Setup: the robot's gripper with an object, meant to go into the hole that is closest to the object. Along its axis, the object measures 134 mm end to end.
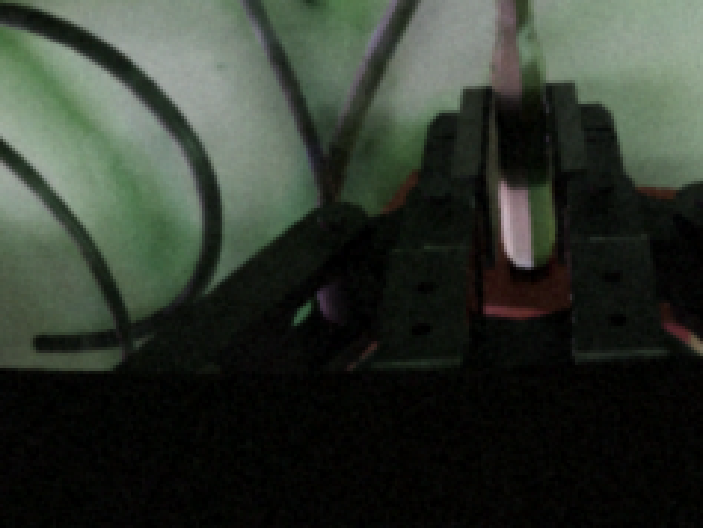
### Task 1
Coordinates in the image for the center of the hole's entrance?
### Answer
(529, 266)
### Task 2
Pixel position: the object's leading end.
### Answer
(530, 254)
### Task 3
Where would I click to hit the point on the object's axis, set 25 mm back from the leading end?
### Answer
(523, 162)
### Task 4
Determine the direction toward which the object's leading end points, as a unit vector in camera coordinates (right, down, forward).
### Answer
[0.08, 0.88, 0.48]
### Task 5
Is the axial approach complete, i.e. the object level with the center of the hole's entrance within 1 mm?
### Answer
no
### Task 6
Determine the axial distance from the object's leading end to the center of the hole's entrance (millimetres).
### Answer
3.1 mm
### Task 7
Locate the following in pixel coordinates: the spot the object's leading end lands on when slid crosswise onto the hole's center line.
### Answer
(528, 255)
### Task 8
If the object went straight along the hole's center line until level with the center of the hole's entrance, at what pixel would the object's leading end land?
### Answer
(531, 265)
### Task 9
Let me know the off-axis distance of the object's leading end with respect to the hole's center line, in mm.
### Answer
0.4 mm
